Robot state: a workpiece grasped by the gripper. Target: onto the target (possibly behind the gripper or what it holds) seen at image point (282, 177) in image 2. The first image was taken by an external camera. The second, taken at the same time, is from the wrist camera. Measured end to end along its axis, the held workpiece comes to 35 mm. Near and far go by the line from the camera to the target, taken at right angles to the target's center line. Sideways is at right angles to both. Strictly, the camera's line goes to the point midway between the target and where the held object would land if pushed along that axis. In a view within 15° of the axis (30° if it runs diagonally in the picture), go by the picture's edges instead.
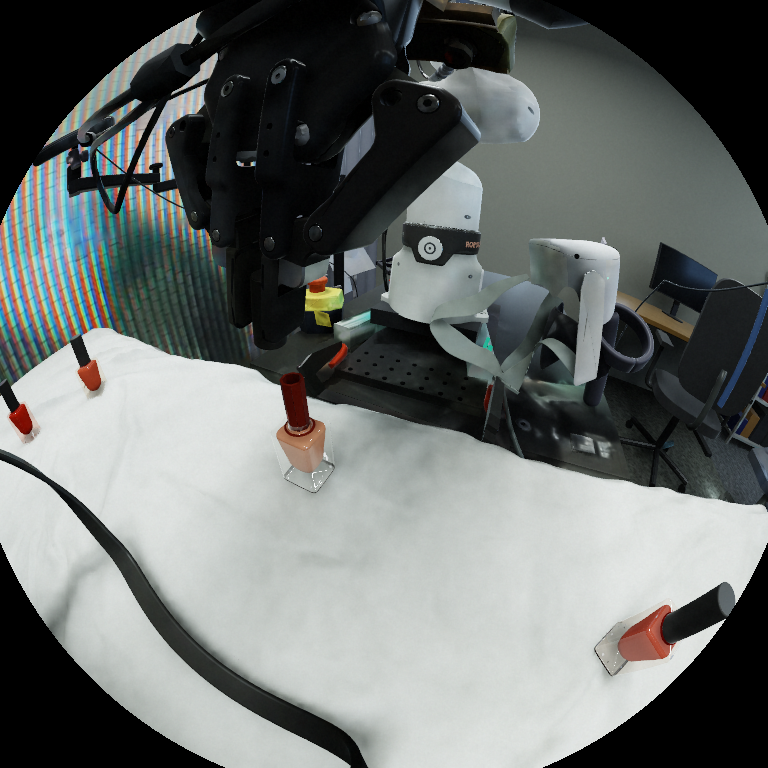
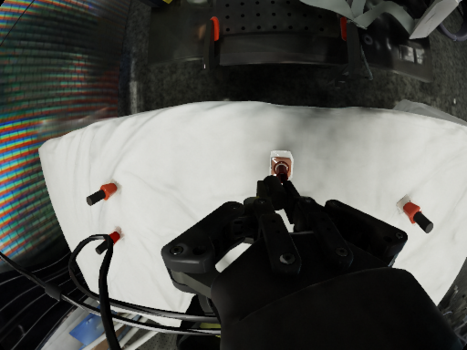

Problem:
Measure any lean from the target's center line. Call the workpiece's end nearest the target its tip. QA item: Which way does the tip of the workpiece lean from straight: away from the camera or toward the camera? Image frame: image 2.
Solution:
The tip leans 4° toward the camera.

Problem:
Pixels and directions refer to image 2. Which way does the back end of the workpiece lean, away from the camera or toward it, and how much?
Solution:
Away from the camera, 4 degrees.

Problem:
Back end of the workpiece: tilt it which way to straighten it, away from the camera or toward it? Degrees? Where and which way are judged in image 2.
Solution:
Toward the camera, 4°

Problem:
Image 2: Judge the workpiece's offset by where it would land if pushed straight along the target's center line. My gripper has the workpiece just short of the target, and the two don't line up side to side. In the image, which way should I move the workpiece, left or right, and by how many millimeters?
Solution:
Right, 10.8 mm

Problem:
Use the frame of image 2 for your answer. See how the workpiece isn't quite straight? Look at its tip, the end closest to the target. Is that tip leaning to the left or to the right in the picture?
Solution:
Left
